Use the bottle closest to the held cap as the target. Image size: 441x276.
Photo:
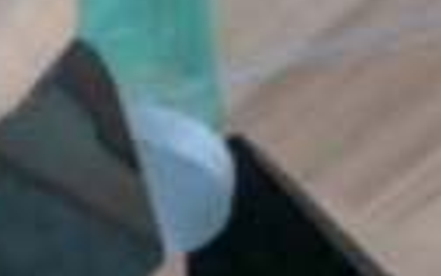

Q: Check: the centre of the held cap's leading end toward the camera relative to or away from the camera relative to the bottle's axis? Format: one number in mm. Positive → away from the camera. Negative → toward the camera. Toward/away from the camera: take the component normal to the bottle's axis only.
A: 2.5

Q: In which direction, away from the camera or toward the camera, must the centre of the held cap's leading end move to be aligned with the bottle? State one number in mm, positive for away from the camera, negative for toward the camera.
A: -2.5

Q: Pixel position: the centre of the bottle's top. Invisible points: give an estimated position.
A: (146, 119)

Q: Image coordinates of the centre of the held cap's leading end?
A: (142, 164)

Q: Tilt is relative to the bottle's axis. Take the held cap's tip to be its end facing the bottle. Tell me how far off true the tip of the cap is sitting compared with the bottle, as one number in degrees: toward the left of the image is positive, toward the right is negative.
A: -7.7°

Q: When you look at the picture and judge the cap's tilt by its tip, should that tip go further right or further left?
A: The tip should go further left.

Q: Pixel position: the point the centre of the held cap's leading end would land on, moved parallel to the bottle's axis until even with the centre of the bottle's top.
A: (142, 130)

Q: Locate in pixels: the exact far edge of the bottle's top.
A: (146, 170)

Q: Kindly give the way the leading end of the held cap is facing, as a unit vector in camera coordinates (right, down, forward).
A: [0.15, -0.68, 0.72]

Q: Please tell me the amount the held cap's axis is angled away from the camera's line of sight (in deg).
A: 50.3°
